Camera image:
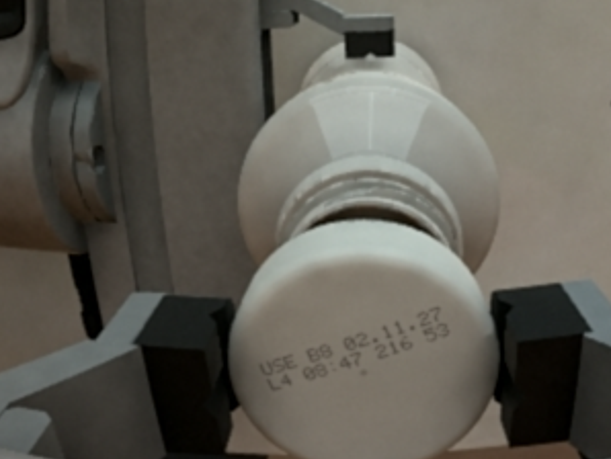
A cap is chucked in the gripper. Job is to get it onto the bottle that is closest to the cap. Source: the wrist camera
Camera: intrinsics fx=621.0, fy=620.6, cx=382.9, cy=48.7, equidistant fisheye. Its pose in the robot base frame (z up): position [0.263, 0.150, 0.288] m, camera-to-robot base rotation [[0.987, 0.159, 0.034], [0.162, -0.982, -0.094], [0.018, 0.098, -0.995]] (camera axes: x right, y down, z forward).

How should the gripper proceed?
Swing the cap's back end 6° away from the viewer, pivoting on its leading end. Shift the cap 2 mm away from the viewer. Then slide it straight on.
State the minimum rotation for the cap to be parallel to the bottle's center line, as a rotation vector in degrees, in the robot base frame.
[6, 1, 0]
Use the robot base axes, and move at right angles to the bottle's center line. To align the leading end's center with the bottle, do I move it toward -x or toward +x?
+x
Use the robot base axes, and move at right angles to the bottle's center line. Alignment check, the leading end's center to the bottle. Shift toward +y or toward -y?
-y
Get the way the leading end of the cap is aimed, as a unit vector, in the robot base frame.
[0.01, -0.10, -0.99]
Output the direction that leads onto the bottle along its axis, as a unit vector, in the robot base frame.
[0.00, 0.00, -1.00]
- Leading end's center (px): (364, 335)
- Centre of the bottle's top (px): (368, 280)
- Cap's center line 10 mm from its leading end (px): (363, 365)
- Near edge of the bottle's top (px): (369, 199)
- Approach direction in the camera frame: [-0.02, -0.10, 1.00]
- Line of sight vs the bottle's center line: 27°
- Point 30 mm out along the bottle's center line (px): (367, 369)
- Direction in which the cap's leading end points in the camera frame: [-0.02, 0.00, 1.00]
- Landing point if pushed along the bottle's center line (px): (365, 271)
